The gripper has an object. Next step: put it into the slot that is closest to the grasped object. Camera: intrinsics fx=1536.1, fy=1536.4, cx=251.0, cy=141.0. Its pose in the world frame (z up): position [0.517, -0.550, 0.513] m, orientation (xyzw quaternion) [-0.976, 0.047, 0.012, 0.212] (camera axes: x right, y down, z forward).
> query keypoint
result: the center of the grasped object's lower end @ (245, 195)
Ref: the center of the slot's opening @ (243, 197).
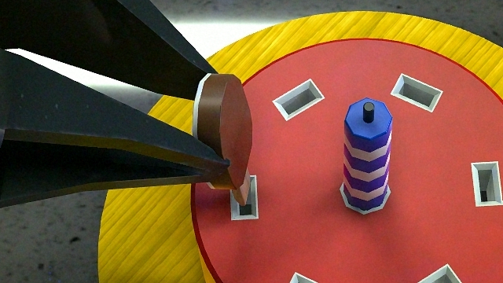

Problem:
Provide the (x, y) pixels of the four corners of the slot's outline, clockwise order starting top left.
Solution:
(233, 179), (252, 178), (254, 215), (234, 216)

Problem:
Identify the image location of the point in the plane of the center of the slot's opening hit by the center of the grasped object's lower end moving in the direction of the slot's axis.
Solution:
(245, 199)

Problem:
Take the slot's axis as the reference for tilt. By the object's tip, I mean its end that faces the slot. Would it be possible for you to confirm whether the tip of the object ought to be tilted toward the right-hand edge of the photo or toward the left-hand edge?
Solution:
It ought to be tilted toward the left-hand edge.

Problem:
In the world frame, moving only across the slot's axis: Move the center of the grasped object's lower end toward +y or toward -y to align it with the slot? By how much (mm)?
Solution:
0.6 mm +y

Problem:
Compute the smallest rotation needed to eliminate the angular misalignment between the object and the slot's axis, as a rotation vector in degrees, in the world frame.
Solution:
[13, 8, 0]

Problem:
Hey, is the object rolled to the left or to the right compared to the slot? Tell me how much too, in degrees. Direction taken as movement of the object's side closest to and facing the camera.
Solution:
12° left

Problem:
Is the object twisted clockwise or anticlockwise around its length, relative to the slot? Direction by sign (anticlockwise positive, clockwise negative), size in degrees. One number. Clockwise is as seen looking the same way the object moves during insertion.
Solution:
-12

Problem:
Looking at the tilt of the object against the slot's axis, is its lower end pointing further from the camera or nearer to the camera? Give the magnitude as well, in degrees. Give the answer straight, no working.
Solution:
14° nearer

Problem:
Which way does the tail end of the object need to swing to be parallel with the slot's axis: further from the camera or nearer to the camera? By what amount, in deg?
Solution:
14° nearer

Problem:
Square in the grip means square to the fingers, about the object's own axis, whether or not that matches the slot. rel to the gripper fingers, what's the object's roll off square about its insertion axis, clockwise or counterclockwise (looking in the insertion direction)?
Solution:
clockwise

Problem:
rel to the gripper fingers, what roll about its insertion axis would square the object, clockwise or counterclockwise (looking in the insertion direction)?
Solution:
counterclockwise

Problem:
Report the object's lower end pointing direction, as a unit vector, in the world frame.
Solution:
[0.13, -0.23, -0.96]
